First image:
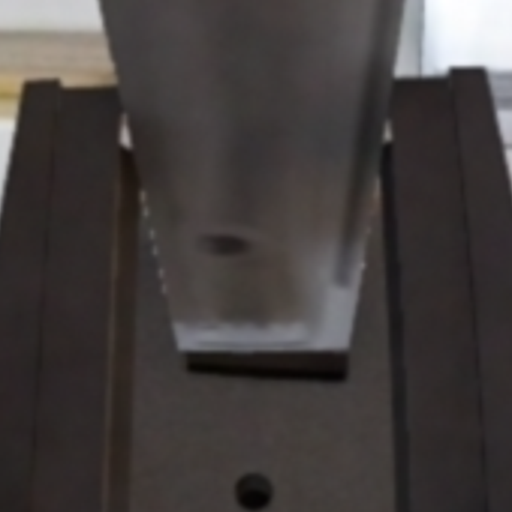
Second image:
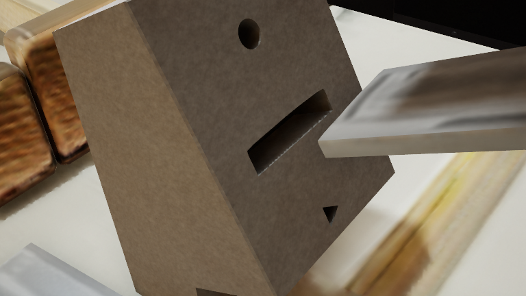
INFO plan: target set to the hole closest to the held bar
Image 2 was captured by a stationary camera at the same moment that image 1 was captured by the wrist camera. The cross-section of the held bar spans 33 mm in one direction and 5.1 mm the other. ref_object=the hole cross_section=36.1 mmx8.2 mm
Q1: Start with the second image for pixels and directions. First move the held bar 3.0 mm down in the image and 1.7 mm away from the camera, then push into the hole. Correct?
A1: Not yet. Turn the held bar 4.6° clockwise, as seen from its rear end. Then make that move, and guide it straight in.
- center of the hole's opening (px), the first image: [264, 361]
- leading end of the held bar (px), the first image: [263, 338]
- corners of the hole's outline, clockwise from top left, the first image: [182, 338], [349, 348], [347, 384], [178, 373]
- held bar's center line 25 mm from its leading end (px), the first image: [261, 288]
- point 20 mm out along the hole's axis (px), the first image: [263, 328]
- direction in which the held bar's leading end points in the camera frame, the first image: [0.09, 0.42, 0.90]
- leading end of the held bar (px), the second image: [356, 110]
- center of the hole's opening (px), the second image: [292, 128]
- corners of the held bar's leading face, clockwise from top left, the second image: [383, 67], [390, 83], [325, 157], [316, 140]
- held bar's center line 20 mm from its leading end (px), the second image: [426, 102]
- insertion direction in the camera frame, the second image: [-0.68, 0.05, 0.73]
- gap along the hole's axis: 24.1 mm
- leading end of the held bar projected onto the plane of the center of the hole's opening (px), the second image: [286, 118]
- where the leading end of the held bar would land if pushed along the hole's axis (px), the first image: [264, 376]
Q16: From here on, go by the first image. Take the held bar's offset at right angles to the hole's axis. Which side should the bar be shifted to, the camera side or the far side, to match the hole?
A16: The far side, 3.5 mm.
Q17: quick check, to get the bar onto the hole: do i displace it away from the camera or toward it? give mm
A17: away from the camera, 3.5 mm
